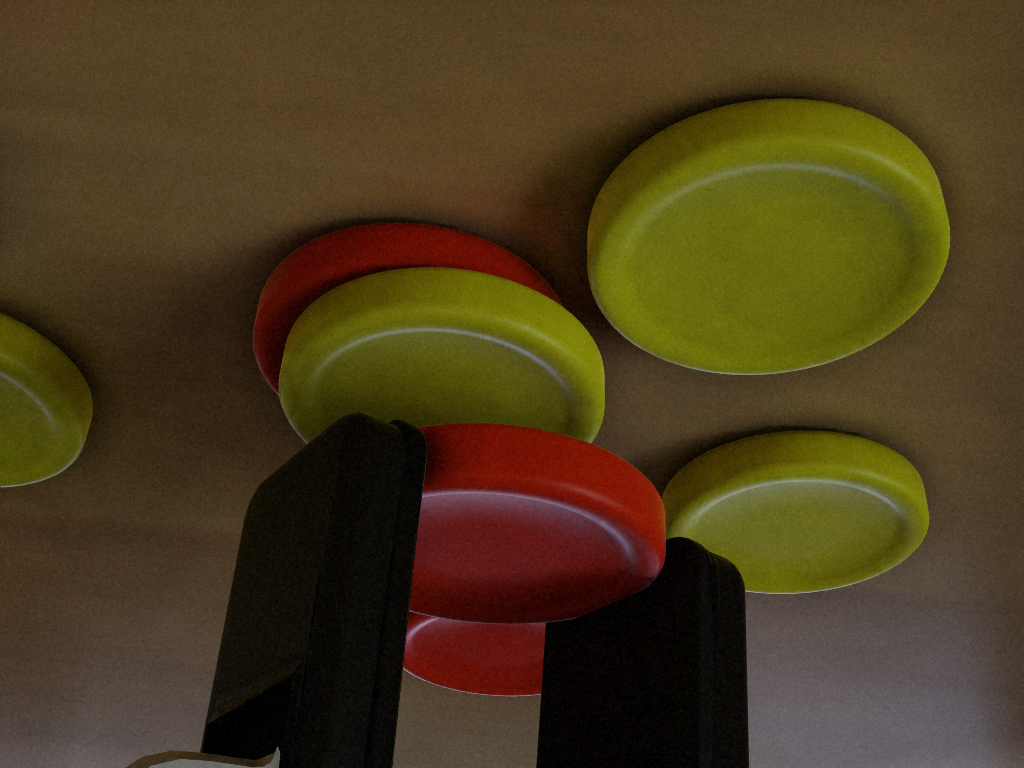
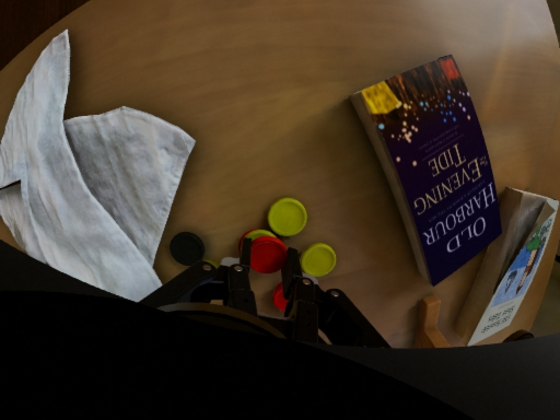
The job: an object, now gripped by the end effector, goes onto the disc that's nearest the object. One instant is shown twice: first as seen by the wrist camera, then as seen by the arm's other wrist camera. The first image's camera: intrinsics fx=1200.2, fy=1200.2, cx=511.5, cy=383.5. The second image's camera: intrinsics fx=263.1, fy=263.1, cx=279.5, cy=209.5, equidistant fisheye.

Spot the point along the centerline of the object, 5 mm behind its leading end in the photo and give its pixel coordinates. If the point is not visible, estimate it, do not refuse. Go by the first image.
(488,555)
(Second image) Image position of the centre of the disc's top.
(260,249)
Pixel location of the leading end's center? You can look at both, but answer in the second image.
(266,253)
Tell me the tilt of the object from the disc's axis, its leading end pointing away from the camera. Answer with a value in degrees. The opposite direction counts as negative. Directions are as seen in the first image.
-4
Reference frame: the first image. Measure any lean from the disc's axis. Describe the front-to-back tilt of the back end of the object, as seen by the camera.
Leaning away from the camera
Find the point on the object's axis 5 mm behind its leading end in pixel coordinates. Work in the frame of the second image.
(266,256)
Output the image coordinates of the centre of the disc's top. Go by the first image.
(441,415)
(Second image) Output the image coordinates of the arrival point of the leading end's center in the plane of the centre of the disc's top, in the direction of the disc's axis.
(266,247)
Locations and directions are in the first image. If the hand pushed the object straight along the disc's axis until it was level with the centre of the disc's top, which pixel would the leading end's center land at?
(496,416)
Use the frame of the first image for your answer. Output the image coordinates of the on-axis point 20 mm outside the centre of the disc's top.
(423,603)
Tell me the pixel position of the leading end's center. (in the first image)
(491,505)
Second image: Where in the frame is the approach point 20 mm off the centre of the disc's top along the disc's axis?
(259,262)
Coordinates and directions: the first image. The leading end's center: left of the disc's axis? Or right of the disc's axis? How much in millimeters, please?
Right, 5.4 mm
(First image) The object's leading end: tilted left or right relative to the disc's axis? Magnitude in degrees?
0°
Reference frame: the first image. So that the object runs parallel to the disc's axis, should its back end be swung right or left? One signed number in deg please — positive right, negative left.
0
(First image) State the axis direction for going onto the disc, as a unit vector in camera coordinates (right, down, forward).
[0.04, -0.81, 0.59]
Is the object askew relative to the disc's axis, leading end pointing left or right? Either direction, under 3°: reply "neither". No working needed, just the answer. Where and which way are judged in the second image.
neither
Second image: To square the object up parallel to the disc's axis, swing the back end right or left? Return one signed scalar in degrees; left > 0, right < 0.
1
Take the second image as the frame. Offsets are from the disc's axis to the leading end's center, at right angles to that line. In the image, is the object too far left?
No
